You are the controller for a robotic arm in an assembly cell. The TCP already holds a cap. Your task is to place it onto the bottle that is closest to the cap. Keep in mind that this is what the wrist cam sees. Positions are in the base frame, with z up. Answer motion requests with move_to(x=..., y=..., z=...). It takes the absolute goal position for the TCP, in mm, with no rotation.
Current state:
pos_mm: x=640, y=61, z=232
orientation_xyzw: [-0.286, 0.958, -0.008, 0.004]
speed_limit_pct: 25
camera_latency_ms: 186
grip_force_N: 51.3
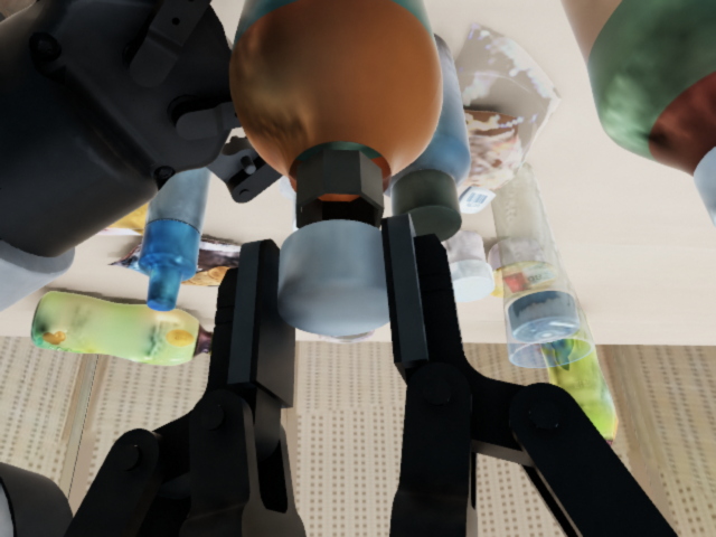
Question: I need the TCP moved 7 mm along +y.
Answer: move_to(x=640, y=68, z=232)

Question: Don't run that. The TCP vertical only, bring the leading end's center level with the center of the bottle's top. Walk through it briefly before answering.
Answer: Now at x=640, y=61, z=232
Move by x=0, y=0, z=-9
x: 640 + 0 = 640
y: 61 + 0 = 61
z: 232 - 9 = 223
=> move_to(x=640, y=61, z=223)
